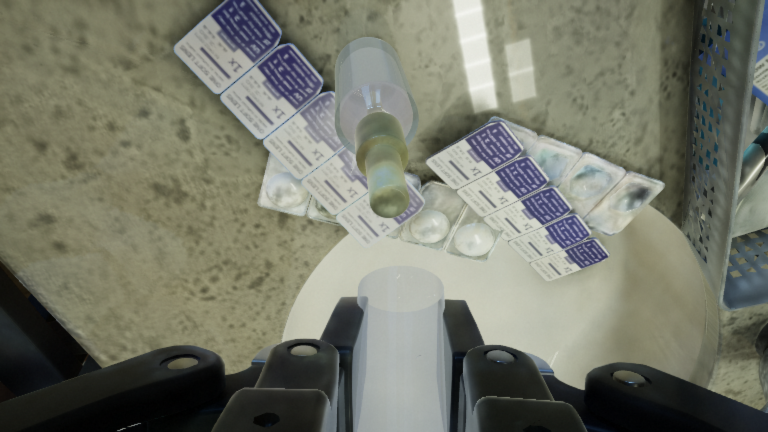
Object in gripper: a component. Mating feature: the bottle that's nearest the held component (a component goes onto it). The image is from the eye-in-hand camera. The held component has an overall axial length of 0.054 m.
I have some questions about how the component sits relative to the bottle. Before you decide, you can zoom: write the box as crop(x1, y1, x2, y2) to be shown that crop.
crop(180, 12, 600, 432)
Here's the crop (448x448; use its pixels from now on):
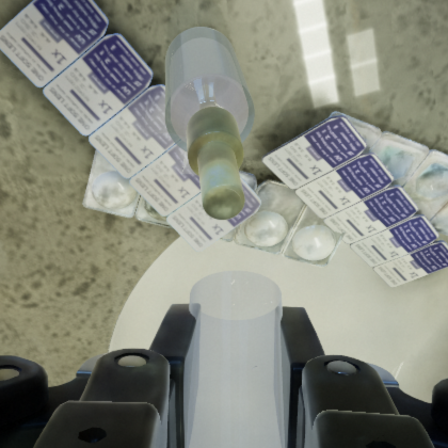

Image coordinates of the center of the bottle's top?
x=224, y=203

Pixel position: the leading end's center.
x=235, y=296

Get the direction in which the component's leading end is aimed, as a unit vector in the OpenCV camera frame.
[0.03, -0.75, 0.66]

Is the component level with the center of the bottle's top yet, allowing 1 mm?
No

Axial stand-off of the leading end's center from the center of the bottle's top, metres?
0.033 m

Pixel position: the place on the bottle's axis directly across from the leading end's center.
x=235, y=280

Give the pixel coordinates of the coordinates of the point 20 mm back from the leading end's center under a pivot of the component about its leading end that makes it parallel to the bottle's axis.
x=245, y=363

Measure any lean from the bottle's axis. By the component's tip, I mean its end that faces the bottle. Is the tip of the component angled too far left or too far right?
Too far right

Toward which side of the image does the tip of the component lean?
Right

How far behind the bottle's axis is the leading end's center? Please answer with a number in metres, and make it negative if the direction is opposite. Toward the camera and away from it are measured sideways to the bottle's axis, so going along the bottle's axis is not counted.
0.005

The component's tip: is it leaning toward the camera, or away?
toward

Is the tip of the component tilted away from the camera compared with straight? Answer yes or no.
no
